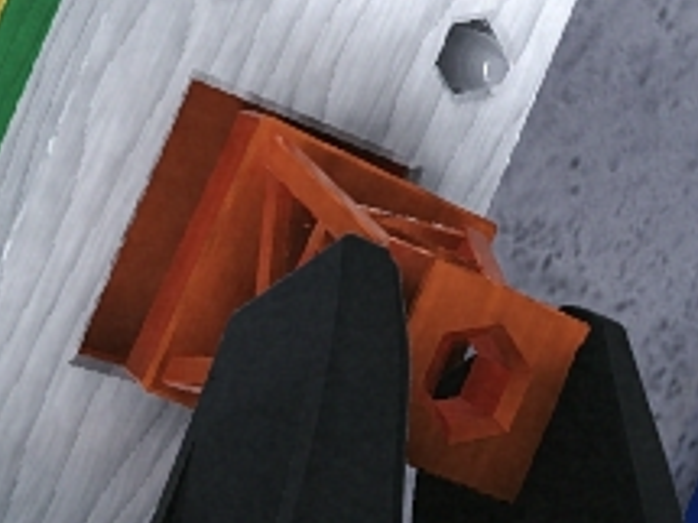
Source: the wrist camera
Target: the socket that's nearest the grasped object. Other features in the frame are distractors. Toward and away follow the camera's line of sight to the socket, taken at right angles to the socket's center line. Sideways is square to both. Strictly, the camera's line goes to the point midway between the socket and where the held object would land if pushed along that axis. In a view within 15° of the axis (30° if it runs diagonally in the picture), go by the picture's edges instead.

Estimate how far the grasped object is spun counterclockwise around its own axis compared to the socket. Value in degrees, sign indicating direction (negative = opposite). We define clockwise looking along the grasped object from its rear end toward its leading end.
-3
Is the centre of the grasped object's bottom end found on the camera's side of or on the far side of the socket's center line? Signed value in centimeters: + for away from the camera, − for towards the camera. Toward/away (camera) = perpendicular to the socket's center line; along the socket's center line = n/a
+0.42
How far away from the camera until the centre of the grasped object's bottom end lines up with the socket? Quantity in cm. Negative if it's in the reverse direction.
-0.42
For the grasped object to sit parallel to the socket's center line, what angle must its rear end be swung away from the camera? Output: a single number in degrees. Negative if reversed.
+13
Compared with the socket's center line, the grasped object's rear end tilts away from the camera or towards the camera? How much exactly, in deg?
13 deg towards
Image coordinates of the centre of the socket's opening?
(256, 259)
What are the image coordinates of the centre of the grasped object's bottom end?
(300, 289)
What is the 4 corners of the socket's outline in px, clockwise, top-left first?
(195, 74), (421, 167), (312, 424), (74, 360)
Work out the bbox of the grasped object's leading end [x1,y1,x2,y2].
[120, 106, 467, 462]
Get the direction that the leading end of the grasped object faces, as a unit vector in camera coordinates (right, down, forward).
[-0.39, -0.10, 0.92]
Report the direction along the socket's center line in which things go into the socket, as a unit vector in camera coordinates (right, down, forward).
[-0.53, -0.23, 0.81]
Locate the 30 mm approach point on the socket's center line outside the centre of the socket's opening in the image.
(413, 354)
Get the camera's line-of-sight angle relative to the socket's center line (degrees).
35
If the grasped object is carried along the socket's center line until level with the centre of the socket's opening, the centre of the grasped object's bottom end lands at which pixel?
(281, 278)
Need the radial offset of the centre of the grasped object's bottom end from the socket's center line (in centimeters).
0.42
